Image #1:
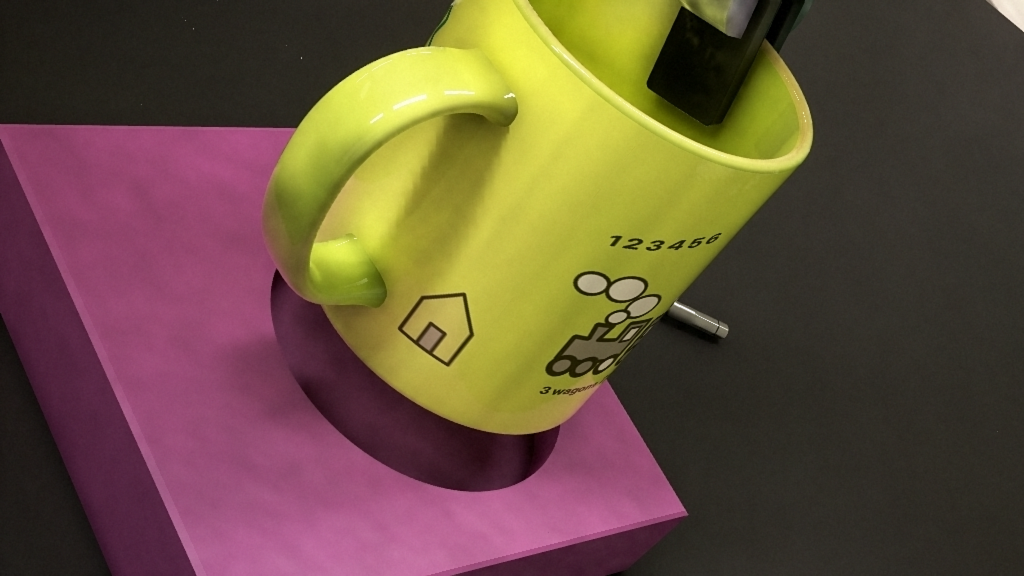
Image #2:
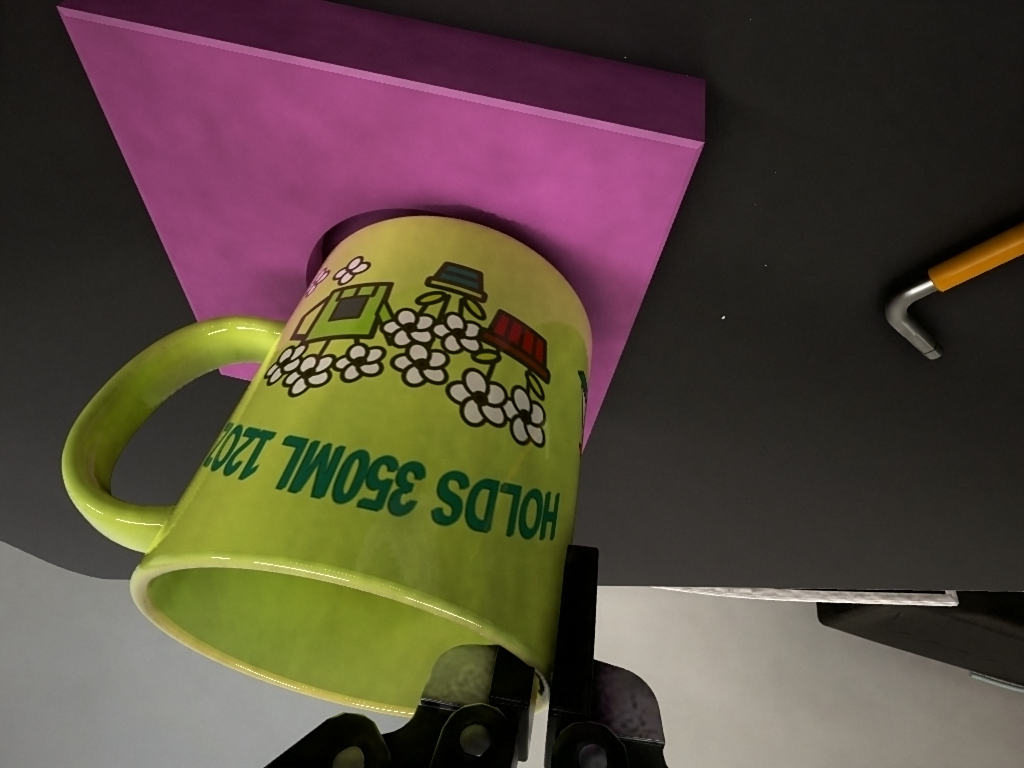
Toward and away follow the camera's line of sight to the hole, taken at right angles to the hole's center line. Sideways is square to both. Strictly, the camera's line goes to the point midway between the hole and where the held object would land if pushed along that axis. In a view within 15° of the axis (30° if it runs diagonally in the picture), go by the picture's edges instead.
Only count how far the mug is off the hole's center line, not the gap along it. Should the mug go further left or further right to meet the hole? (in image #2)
left
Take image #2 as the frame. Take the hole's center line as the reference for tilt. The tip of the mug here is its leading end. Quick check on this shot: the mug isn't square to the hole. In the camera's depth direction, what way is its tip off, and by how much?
Away from the camera, 3°
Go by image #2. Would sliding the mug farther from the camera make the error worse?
No
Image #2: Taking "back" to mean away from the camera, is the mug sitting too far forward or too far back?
too far forward
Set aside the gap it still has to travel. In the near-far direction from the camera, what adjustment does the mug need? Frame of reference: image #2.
Move it farther from the camera.
